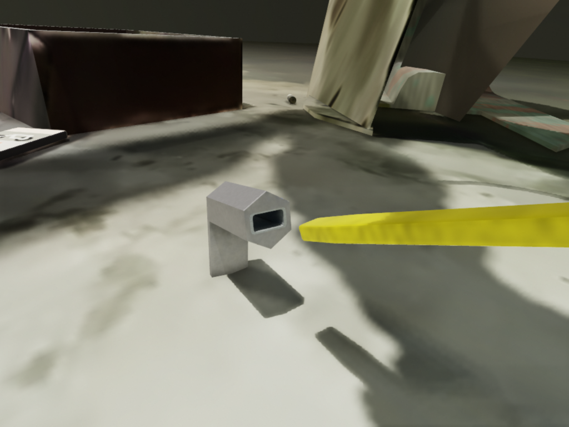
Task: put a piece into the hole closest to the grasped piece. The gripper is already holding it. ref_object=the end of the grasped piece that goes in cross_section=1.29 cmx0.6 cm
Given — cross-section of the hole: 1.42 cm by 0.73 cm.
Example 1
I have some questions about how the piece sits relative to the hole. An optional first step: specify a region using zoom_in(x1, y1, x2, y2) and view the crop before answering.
zoom_in(230, 160, 400, 330)
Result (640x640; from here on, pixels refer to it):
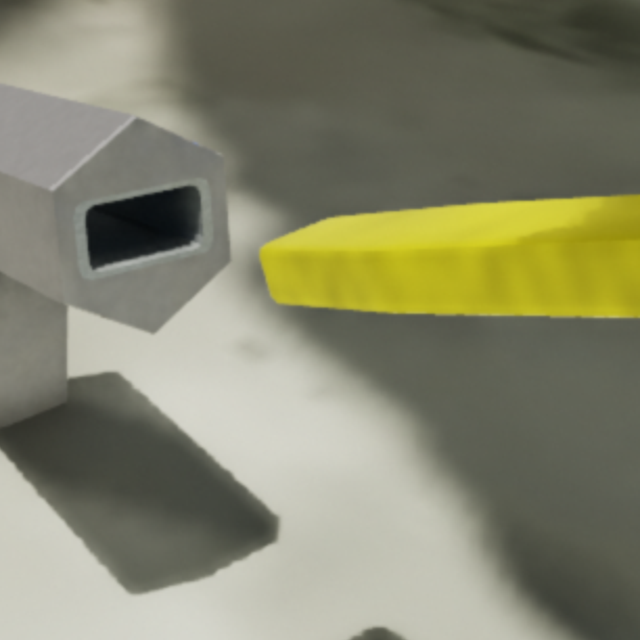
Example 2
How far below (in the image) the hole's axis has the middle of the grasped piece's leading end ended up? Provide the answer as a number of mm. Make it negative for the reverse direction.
-2.3
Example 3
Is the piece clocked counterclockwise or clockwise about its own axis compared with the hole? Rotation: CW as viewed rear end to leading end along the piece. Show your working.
Across its leading end, its midline runs from (291, 230) to (308, 289)
Matched to the hole, that would run from (294, 229) to (305, 290)
So it's rolled about 7° counterclockwise
So: counterclockwise
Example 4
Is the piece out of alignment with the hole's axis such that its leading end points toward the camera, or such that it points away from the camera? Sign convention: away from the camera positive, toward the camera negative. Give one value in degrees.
+5
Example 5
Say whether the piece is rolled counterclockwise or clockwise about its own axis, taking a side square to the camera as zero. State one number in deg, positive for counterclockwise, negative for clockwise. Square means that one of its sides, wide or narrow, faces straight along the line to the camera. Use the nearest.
+18
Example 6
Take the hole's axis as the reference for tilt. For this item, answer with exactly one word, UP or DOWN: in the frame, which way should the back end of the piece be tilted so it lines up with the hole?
DOWN
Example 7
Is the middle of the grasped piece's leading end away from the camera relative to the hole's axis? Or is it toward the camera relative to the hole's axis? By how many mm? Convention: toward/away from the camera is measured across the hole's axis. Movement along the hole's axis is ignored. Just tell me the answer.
5.0 mm away
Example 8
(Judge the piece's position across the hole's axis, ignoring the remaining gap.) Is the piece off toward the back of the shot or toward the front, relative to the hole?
Toward the back
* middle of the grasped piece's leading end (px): (300, 260)
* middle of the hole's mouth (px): (145, 227)
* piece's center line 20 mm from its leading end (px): (433, 257)
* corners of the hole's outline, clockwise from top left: (83, 207), (199, 183), (204, 247), (90, 274)
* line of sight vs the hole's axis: 31°
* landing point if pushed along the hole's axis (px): (189, 221)
